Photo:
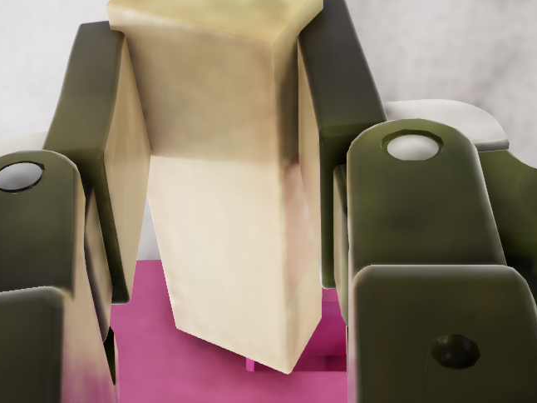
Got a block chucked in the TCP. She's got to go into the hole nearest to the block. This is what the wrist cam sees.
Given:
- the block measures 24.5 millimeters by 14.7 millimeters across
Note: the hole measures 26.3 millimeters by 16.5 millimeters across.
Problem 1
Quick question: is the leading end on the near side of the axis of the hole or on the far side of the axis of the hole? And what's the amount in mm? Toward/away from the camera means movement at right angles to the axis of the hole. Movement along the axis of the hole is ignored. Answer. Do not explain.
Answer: 1 mm to the near side
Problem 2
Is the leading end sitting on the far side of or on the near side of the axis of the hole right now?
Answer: Near side
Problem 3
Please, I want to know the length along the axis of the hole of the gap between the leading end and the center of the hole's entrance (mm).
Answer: 7
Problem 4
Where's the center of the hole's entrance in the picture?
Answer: [313, 335]
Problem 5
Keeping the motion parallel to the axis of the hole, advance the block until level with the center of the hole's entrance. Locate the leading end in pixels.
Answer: [250, 342]
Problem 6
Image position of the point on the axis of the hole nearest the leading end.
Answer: [313, 316]
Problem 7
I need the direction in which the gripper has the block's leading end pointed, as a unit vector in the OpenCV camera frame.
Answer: [0.14, 0.64, 0.75]
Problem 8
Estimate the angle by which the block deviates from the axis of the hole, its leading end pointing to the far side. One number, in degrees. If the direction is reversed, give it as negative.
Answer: -1
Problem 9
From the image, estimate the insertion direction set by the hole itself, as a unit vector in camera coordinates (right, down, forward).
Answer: [0.14, 0.63, 0.76]
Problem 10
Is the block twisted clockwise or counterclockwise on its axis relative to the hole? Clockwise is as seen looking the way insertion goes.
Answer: Clockwise
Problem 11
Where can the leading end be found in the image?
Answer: [248, 323]
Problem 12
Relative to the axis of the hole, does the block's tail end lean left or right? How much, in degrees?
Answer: 0°
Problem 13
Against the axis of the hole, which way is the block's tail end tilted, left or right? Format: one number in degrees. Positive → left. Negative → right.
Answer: 0
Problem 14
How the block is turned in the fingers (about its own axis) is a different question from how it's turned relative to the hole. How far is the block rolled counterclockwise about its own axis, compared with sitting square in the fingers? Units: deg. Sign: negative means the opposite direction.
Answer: -30
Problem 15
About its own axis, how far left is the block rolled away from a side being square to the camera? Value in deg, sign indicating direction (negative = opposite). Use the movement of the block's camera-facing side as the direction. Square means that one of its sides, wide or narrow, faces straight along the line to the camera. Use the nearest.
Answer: 32
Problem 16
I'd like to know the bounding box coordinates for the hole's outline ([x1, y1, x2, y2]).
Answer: [245, 300, 384, 371]
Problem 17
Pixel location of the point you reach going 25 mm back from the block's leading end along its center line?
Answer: [239, 239]
